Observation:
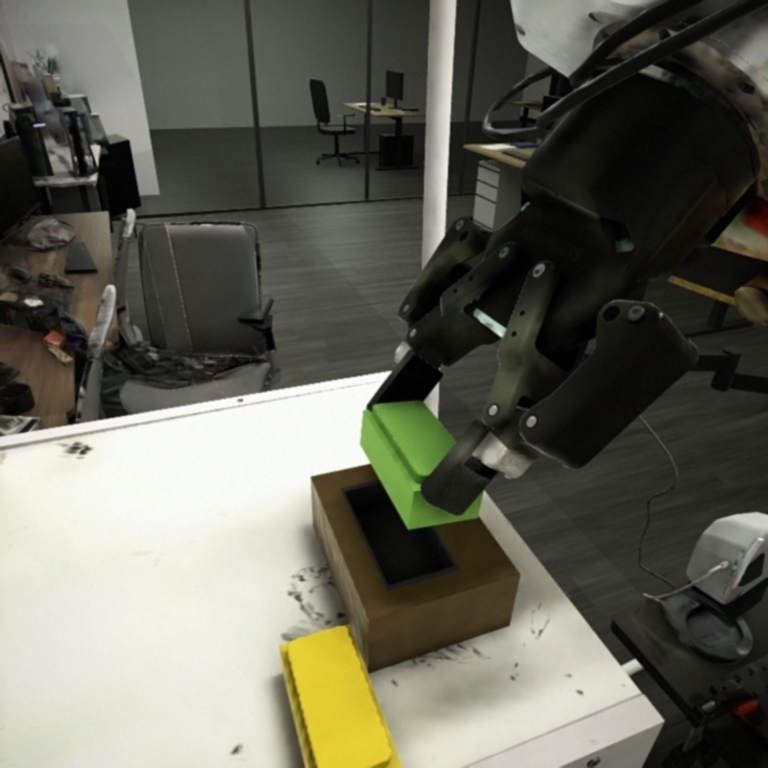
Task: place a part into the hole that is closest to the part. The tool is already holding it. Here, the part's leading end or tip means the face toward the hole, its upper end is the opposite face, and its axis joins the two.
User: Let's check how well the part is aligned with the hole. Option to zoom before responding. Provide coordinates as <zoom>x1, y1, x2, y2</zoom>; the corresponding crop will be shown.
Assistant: <zoom>270, 420, 570, 720</zoom>
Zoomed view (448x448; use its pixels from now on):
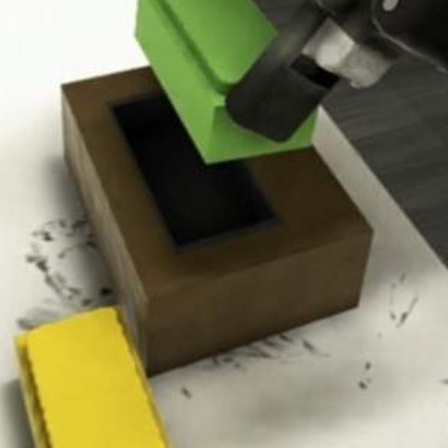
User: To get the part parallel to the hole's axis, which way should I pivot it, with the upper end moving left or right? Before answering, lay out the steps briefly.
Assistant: Leading end at (215, 86)
20 mm back along its center line: (223, 31)
If it were straight, that would be at (218, 34)
The difference has a component of 4.6 px right
At about 3.4 px/mm, that's 4.6 / 3.4 = 1.4 mm
Its upper end leans asin(1.4 / 20) = 4° that way, so its leading end points left
Answer: Left
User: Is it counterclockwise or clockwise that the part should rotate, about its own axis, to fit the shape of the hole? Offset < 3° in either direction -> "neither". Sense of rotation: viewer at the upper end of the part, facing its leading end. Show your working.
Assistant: Across its leading end, its midline runs from (166, 93) to (262, 80)
Matched to the hole, that would run from (166, 94) to (261, 79)
So it's rolled about 1° clockwise
Answer: neither
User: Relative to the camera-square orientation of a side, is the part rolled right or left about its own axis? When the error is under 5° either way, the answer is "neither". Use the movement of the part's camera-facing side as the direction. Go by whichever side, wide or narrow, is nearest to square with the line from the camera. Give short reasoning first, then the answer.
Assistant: Across its leading end, its midline runs from (166, 93) to (262, 80)
Square to the camera, that would run from (163, 78) to (267, 95)
So it's rolled about 27° right
Answer: Right
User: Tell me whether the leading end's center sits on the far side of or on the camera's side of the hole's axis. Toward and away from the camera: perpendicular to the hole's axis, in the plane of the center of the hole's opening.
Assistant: Camera's side
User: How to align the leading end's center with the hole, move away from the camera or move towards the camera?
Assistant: Away
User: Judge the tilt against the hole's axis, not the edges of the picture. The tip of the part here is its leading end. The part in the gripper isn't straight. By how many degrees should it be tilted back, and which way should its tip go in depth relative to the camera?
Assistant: 5°, tip away from the camera
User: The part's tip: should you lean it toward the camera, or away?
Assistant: away
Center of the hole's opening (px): (187, 158)
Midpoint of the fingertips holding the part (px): (194, 71)
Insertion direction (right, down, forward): [-0.03, 0.86, 0.51]
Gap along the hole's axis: 34.6 mm
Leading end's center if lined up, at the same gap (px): (191, 76)
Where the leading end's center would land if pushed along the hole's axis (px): (209, 169)
